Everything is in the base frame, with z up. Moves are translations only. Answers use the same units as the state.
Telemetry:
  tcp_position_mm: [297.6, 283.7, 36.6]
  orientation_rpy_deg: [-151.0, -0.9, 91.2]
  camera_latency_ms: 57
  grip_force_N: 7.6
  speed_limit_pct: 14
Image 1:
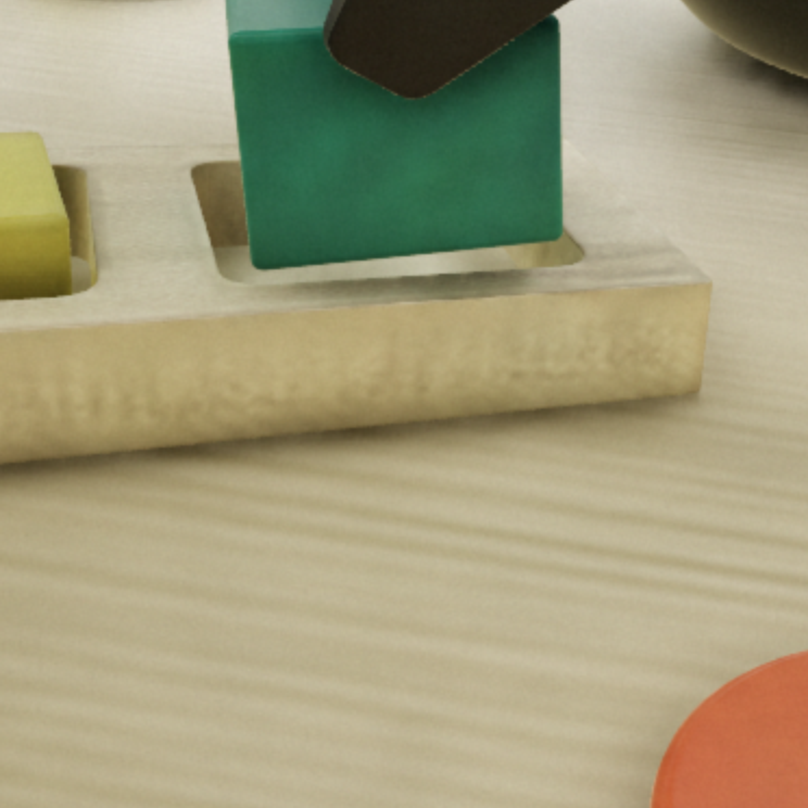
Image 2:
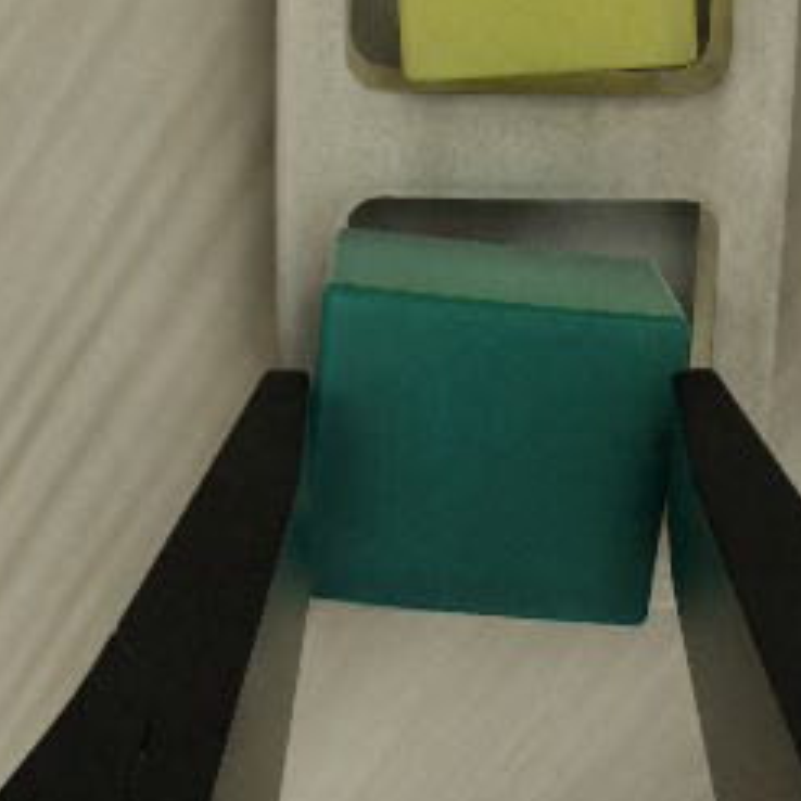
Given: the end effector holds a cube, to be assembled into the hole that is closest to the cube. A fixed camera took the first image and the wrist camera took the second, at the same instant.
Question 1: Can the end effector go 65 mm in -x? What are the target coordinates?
[232.6, 283.7, 36.6]

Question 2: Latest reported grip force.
7.6 N
